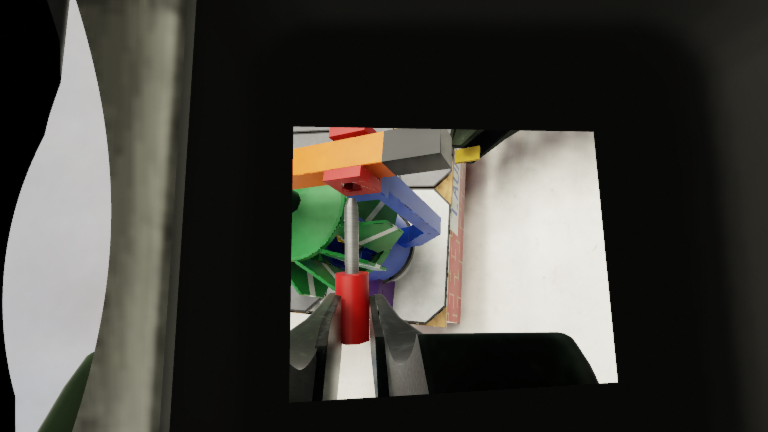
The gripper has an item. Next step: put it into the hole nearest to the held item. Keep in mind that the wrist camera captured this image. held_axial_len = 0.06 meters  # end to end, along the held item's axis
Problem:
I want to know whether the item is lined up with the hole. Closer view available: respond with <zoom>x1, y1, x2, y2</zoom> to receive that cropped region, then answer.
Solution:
<zoom>310, 150, 410, 250</zoom>
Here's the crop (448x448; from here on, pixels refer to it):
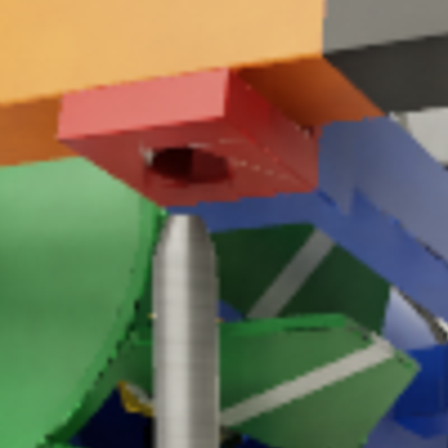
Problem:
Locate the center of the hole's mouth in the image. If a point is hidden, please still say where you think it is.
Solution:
(188, 166)
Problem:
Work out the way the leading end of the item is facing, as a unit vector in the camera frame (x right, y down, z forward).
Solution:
[-0.01, -1.00, 0.03]
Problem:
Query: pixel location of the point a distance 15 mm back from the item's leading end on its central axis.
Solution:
(186, 371)
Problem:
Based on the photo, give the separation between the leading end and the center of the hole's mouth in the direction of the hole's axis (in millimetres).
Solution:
3.9
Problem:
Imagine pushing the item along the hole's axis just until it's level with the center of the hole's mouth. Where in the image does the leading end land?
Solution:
(188, 176)
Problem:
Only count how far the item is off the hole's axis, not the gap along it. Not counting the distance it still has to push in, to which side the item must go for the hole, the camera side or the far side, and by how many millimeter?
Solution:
To the camera side, 2.8 mm.
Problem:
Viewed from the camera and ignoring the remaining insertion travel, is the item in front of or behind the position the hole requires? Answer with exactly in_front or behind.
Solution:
behind
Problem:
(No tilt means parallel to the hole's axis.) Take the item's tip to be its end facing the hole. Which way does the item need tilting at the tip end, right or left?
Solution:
Right
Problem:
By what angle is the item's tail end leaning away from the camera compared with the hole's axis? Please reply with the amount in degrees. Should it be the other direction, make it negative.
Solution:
15
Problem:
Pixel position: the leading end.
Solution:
(184, 214)
